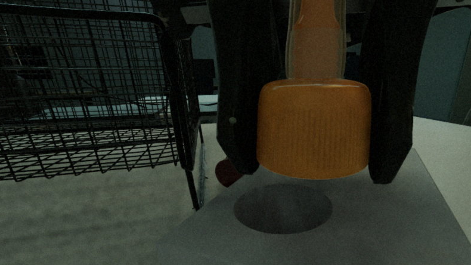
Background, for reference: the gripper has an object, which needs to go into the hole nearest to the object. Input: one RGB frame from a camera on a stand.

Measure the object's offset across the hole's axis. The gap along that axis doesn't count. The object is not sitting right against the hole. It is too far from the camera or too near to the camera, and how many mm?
Too near to the camera, by 3 mm.
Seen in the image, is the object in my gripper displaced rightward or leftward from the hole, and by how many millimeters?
Rightward, 9 mm
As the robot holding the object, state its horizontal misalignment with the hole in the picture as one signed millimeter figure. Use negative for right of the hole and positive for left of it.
-9 mm
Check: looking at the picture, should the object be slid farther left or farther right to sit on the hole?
Farther left
